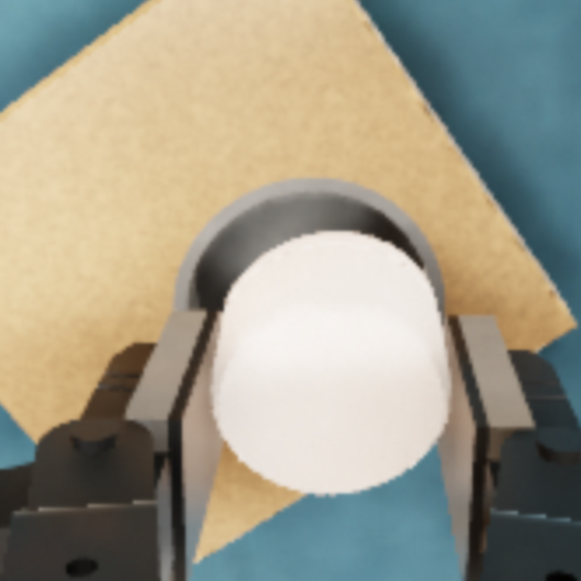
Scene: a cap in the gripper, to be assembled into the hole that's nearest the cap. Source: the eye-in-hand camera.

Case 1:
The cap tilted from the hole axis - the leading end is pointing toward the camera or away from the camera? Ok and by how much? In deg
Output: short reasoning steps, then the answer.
If it were straight, the cap would be seen about 22° from end-on
It's seen about 32° from end-on
Its back end leans 32 - 22 = 10° away from the camera, so its leading end points toward the camera
Answer: Toward, 10 degrees
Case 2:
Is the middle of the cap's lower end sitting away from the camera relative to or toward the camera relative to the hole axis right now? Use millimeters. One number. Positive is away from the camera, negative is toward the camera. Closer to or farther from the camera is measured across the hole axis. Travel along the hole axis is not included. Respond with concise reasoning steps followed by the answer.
Leading end at (330, 324), hole at (308, 308)
Gap along the axis ≈ 5.9 mm
Pushed straight in, it lands at (330, 310)
Its miss has a component of 2.0 px away from the camera
Scale that way ≈ 6.06 px/mm
Offset = 2.0 / 6.06 = 0.3 mm
Answer: 0.3
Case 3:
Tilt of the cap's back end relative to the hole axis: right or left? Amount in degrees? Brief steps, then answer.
Leading end at (330, 324)
20 mm back along its center line: (329, 405)
If it were straight, that would be at (331, 381)
The difference has a component of 1.9 px left
At about 7.57 px/mm, that's 1.9 / 7.57 = 0.3 mm
Its back end leans asin(0.3 / 20) = 1° that way, so its leading end points right
Answer: Left, 1 degree
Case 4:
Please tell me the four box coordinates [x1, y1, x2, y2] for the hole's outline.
[187, 191, 431, 418]
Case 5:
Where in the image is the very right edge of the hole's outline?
(431, 309)
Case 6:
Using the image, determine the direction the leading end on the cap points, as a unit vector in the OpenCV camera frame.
[0.04, -0.47, 0.88]
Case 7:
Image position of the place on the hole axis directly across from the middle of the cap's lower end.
(308, 322)
